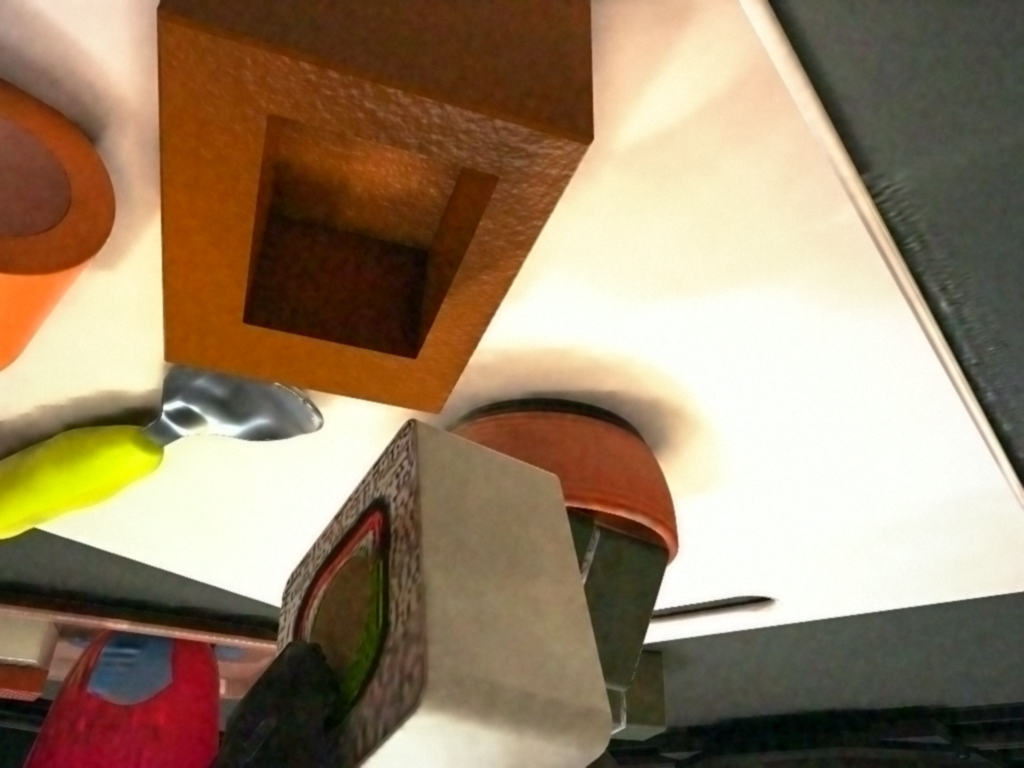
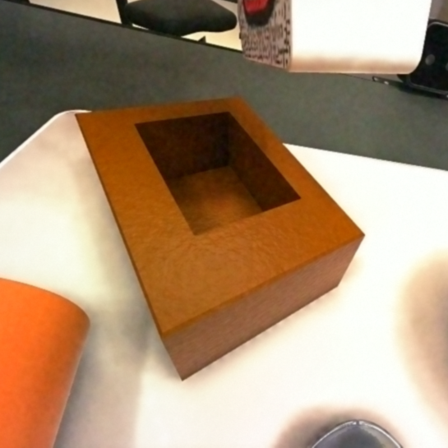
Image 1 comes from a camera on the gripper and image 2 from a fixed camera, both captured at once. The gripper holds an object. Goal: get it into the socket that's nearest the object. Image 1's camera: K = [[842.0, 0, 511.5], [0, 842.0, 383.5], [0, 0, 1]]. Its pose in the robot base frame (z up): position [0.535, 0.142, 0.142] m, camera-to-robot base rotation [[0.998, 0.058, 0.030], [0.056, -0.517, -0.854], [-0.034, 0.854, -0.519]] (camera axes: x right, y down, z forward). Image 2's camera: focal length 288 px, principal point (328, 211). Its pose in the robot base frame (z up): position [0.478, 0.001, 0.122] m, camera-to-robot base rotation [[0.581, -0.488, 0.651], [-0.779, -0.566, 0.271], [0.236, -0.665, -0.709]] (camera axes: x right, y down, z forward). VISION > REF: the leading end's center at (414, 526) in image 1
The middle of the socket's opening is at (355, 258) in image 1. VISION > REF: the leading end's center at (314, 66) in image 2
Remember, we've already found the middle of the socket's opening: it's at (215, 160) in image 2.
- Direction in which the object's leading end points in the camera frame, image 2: [-0.04, 0.87, 0.49]
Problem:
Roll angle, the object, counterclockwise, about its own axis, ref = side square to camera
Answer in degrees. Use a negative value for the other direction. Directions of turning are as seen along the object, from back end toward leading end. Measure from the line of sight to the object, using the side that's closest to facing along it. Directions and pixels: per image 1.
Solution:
-31.2
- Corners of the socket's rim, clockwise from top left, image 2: (133, 123), (229, 111), (301, 198), (194, 236)
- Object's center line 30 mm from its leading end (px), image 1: (423, 741)
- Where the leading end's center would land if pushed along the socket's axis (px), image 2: (291, 181)
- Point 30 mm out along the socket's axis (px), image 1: (321, 460)
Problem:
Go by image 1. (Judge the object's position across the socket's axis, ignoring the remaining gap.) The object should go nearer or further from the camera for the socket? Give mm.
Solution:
Nearer, 16.6 mm.
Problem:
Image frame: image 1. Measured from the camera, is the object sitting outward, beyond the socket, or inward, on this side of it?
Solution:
Outward
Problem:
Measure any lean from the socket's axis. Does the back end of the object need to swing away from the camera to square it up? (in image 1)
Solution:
Yes
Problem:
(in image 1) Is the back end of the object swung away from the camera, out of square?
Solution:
No
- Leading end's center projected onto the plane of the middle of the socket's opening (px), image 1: (433, 339)
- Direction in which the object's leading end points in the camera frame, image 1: [-0.12, -0.64, 0.76]
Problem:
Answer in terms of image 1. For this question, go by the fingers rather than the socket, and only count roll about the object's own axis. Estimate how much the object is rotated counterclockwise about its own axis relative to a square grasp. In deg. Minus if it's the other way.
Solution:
-1.3
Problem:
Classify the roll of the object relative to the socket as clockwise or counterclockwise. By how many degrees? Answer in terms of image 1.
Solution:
Clockwise, 15.7 degrees
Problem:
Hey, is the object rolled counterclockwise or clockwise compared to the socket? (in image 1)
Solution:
Clockwise
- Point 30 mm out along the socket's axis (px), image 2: (208, 35)
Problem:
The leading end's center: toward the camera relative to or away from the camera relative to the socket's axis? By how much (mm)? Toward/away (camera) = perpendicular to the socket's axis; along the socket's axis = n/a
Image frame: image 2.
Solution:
Toward, 5.5 mm
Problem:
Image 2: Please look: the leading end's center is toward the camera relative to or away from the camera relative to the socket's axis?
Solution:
Toward
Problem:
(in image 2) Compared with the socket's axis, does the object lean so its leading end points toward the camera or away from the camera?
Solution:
Toward
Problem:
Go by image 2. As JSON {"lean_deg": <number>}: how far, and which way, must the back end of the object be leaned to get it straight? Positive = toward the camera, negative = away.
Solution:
{"lean_deg": 18.9}
